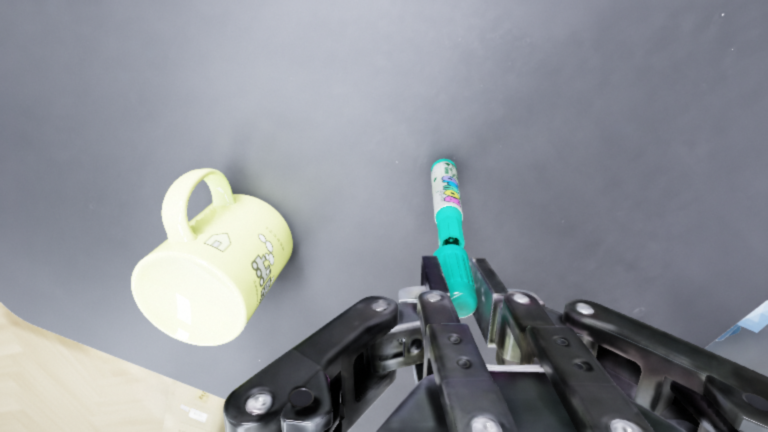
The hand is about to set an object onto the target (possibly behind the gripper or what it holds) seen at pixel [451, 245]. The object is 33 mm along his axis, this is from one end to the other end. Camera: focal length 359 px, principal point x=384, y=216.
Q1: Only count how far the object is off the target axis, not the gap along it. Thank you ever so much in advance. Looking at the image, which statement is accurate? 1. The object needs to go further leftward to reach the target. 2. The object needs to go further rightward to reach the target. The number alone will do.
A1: 2
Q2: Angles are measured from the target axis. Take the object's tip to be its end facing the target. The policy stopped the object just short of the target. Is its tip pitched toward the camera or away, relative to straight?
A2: Its tip is pitched toward the camera.
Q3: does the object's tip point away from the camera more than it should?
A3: no
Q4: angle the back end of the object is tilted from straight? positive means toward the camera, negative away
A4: -3°
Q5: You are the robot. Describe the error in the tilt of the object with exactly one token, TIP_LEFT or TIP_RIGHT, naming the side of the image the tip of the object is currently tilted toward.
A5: TIP_LEFT
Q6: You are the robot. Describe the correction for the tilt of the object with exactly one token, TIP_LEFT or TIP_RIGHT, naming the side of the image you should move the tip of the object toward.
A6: TIP_RIGHT
